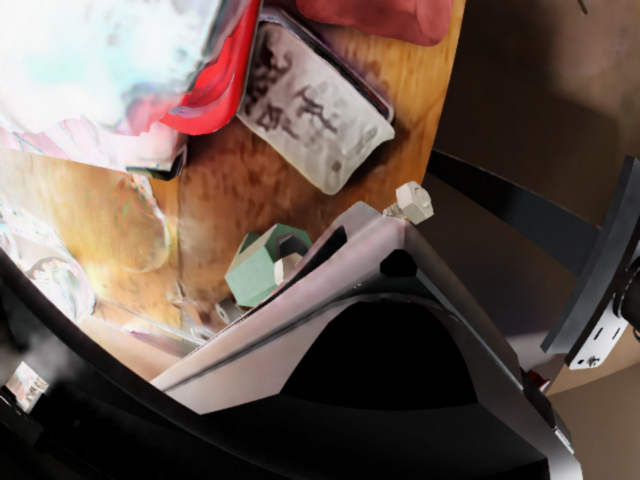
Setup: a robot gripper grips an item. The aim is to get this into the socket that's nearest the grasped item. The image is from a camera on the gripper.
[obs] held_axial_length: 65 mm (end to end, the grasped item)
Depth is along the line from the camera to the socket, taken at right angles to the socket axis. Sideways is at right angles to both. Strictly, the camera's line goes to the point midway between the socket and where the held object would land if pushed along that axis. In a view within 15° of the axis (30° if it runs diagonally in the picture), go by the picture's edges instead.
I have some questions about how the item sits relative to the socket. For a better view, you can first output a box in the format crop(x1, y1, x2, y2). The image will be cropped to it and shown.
crop(200, 190, 350, 340)
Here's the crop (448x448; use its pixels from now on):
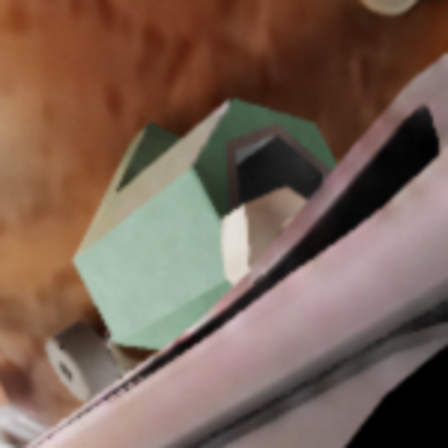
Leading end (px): [267, 258]
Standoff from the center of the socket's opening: 2.0 mm
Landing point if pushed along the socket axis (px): [258, 263]
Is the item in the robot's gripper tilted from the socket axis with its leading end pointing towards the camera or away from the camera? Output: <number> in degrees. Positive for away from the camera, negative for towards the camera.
0
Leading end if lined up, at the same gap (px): [291, 184]
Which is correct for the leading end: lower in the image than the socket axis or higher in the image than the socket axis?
Lower
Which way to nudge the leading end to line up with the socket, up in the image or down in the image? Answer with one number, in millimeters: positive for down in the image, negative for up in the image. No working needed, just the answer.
-7.1
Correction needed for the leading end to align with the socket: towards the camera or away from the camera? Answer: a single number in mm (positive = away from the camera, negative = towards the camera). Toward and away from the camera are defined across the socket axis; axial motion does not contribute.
11.6
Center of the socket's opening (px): [282, 189]
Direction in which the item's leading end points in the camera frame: [-0.64, 0.42, 0.64]
